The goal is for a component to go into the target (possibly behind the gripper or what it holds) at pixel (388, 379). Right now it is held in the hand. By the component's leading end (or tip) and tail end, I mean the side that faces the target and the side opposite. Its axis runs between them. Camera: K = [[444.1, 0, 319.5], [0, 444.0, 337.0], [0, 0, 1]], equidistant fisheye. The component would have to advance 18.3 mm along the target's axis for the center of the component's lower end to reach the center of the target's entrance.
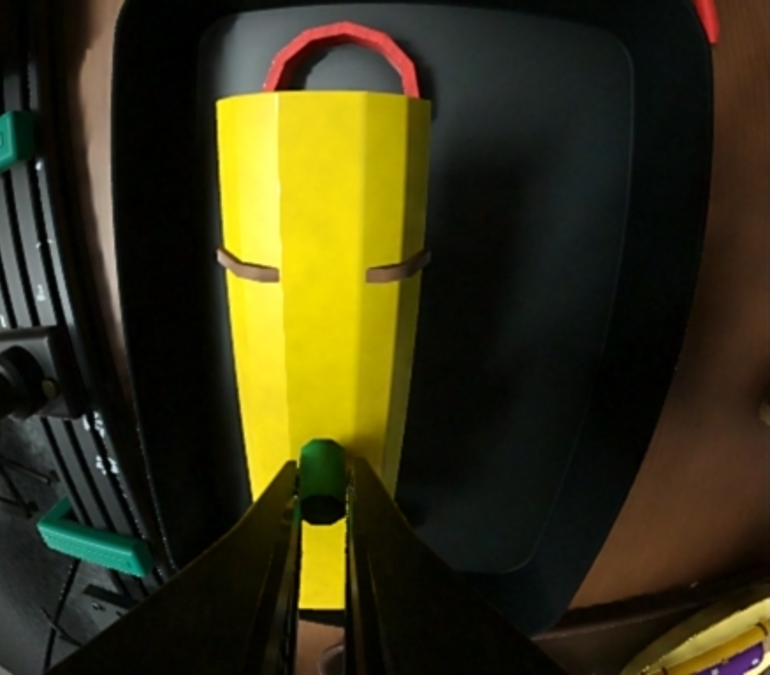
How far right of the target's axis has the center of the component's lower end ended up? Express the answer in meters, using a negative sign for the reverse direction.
-0.015

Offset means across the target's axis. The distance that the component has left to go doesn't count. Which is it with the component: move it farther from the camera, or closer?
Move it closer to the camera, 4 mm.

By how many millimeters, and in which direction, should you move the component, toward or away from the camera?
4 mm toward the camera

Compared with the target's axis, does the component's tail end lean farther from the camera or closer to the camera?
farther

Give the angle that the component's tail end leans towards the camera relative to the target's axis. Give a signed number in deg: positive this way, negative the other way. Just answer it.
-4

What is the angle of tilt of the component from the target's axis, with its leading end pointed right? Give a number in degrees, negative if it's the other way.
-13

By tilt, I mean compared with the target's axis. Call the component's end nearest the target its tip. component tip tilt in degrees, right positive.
-13

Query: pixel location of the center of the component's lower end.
[323, 403]

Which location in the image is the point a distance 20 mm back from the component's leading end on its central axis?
[322, 455]

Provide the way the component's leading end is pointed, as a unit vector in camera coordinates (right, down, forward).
[0.02, -0.46, 0.89]

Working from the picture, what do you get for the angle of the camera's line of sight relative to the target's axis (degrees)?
25

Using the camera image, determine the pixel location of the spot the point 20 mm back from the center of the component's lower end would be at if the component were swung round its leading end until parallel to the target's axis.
[304, 445]

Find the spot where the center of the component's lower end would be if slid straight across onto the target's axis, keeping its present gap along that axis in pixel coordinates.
[381, 409]

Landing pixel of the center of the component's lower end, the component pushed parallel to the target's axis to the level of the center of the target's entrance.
[337, 375]
